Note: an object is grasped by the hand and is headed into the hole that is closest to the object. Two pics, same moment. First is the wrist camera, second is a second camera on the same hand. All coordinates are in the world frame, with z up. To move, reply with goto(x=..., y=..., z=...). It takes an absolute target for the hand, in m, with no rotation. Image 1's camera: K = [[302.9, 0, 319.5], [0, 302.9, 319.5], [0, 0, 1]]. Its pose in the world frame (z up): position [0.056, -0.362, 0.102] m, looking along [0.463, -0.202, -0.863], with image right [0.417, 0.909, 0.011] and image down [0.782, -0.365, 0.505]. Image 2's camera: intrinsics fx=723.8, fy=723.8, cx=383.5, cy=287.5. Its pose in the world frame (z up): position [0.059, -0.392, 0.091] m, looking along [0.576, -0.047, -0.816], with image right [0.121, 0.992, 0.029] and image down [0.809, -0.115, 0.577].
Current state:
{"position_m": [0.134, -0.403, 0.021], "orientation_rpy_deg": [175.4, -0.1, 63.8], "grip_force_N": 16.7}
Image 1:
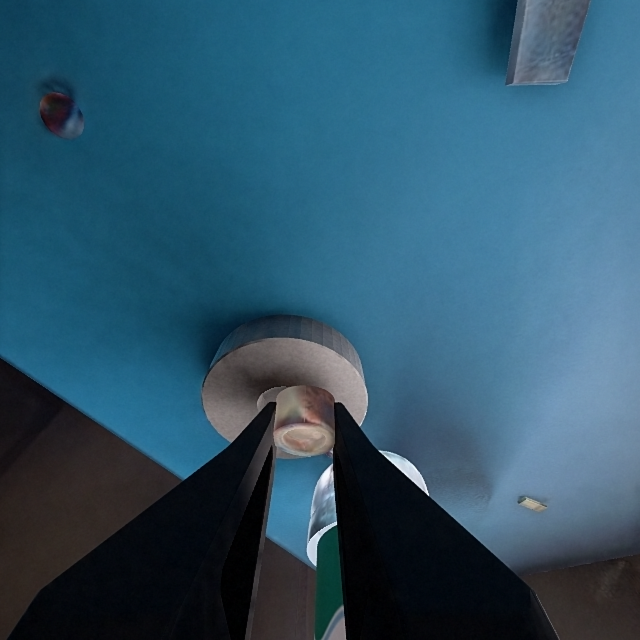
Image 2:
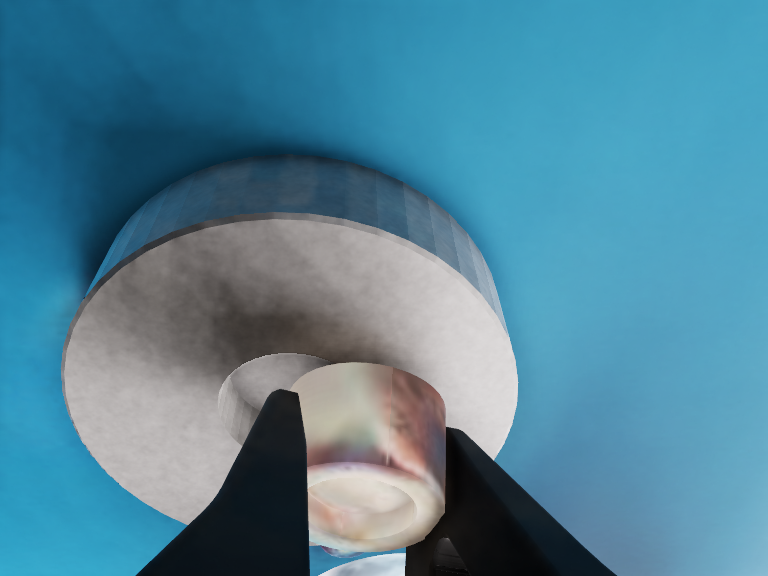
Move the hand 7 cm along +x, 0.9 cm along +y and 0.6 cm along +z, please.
goto(x=0.204, y=-0.394, z=0.027)
